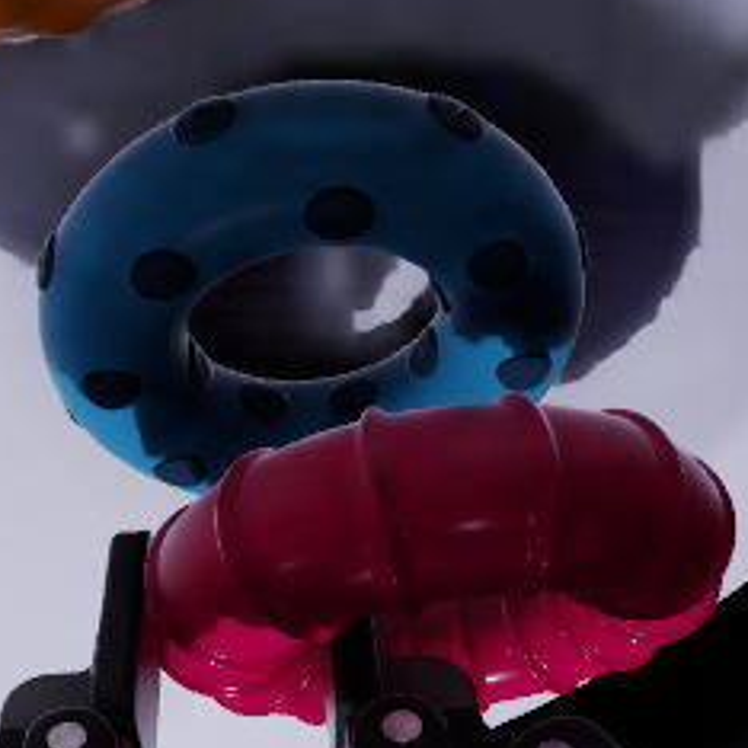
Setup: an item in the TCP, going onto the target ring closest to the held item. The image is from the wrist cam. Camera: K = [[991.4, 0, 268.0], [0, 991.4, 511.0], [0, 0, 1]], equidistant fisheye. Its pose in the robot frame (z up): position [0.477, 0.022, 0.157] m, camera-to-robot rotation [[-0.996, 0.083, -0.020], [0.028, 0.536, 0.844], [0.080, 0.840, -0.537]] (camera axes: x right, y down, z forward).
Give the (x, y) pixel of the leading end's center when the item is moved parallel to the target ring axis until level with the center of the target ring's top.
(410, 418)

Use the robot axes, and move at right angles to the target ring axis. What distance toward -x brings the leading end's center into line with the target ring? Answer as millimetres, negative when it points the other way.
-15

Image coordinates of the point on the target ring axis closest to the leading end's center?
(339, 481)

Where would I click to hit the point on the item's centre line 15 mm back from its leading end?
(442, 598)

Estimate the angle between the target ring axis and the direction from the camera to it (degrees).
51

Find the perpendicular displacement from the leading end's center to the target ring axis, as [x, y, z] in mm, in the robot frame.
[15.2, -11.2, 0.0]

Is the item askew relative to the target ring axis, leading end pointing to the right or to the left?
Right

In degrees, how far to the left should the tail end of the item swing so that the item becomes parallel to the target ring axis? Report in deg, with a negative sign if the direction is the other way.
-2

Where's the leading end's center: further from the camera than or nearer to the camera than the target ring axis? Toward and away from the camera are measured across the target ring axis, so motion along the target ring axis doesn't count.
Further

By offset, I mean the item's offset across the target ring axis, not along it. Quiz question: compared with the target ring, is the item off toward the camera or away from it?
Away from it

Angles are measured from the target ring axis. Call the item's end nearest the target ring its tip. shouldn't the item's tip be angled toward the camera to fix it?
no

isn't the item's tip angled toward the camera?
yes

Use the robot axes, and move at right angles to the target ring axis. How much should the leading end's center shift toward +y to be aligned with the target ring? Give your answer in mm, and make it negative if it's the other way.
-11

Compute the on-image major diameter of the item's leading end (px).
482

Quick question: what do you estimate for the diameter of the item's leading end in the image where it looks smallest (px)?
198

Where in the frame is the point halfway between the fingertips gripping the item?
(236, 565)

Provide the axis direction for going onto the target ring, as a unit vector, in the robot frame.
[0.00, 0.00, -1.00]

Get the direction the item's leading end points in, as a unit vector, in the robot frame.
[0.00, -0.14, -0.99]

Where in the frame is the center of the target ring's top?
(325, 383)

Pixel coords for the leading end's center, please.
(429, 512)

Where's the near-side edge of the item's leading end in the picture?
(417, 388)

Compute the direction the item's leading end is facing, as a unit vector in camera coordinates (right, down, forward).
[-0.08, -0.91, 0.41]
